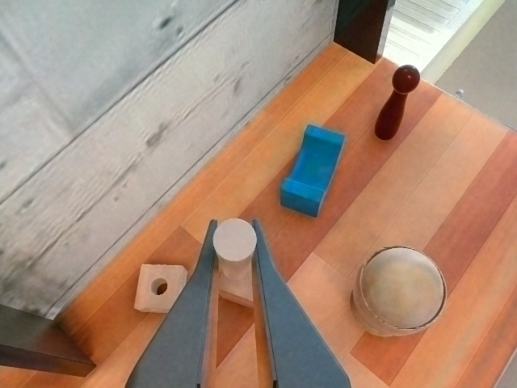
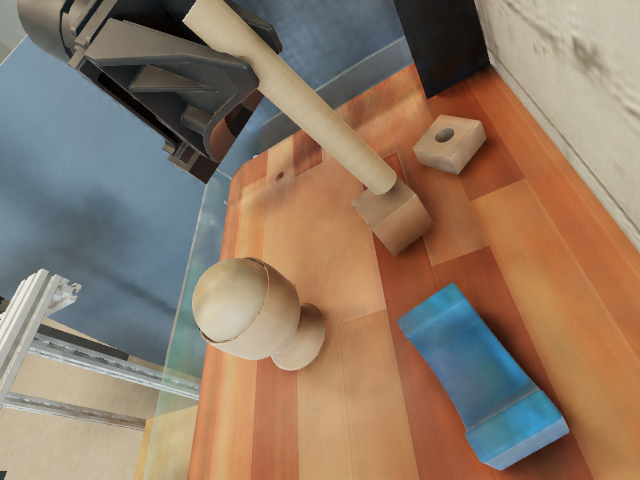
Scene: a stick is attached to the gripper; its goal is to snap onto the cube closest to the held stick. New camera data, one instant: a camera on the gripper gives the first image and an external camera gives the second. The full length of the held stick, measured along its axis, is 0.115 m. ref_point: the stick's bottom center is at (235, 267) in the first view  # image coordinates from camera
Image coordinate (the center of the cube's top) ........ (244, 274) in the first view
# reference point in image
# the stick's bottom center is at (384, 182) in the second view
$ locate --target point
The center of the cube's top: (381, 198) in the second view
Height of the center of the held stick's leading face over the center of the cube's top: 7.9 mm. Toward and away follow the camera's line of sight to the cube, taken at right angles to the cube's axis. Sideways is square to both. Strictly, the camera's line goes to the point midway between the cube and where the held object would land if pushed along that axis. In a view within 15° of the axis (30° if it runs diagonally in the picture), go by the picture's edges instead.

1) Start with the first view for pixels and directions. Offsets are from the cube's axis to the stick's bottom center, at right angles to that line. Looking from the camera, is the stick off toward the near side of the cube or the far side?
Far side
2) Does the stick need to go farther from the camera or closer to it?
Closer to the camera, by 4.3 mm.
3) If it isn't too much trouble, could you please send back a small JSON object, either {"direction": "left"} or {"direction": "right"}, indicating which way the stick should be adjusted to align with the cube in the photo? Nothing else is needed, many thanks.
{"direction": "right"}
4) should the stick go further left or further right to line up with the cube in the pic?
further right
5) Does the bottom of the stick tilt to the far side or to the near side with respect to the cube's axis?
Far side
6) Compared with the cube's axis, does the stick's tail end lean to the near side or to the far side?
Near side
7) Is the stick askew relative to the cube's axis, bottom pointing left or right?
Left
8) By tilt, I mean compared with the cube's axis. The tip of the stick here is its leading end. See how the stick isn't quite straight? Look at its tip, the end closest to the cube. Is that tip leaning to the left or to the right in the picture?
Left
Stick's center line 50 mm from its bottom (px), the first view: (233, 257)
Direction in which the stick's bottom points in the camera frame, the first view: [-0.04, 0.27, 0.96]
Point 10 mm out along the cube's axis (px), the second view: (373, 187)
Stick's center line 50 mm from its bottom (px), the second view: (320, 120)
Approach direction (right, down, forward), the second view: [0.54, 0.51, 0.67]
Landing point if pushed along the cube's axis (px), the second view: (390, 191)
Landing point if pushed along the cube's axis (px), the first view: (236, 270)
